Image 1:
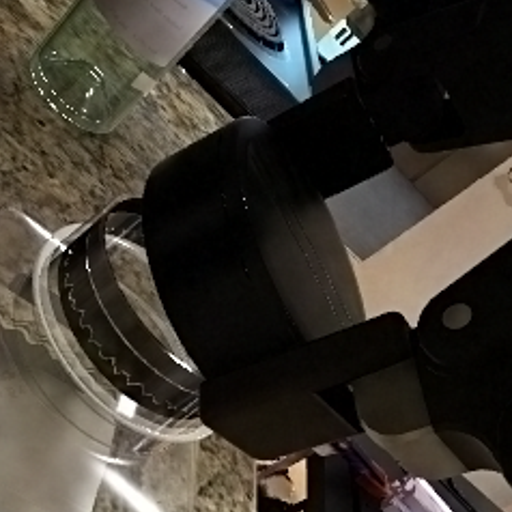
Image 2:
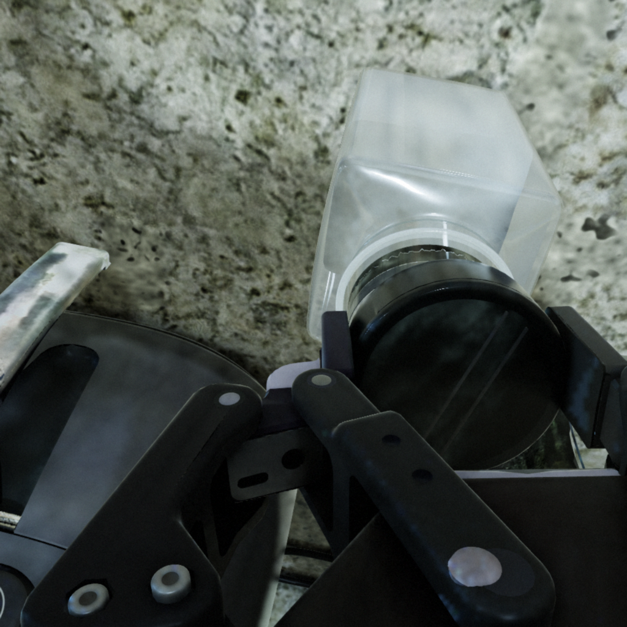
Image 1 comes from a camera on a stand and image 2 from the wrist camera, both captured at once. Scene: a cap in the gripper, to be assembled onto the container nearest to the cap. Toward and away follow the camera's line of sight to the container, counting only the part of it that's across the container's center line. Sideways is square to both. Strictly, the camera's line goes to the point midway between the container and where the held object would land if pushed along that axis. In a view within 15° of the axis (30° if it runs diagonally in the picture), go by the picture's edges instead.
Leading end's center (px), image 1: (224, 285)
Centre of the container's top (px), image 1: (192, 286)
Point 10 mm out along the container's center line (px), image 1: (226, 259)
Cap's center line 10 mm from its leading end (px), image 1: (267, 266)
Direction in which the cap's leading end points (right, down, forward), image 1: [-0.83, 0.34, 0.45]
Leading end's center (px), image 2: (443, 352)
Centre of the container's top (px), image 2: (426, 340)
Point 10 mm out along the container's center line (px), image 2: (427, 362)
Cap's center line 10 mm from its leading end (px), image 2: (450, 369)
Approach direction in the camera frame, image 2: [0.13, -0.56, 0.82]
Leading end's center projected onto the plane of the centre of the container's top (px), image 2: (441, 337)
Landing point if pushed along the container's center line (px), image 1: (199, 304)
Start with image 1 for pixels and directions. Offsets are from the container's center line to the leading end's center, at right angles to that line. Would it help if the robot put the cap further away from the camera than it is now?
Yes
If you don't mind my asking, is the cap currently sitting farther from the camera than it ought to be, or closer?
closer
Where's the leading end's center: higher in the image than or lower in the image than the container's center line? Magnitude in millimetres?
3.9 mm lower
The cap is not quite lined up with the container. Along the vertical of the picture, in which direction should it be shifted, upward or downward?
Upward
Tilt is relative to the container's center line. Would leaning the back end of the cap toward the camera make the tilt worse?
No
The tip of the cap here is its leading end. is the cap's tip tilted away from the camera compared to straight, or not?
no
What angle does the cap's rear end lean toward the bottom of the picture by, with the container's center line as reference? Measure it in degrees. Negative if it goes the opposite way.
13.6
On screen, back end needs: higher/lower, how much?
Higher, 13.6°
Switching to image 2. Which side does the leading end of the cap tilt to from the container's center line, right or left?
Left
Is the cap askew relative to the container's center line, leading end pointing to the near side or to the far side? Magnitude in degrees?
11.3° to the far side
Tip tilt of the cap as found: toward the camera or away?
As found, the tip is tilted 11.3° away from the camera.
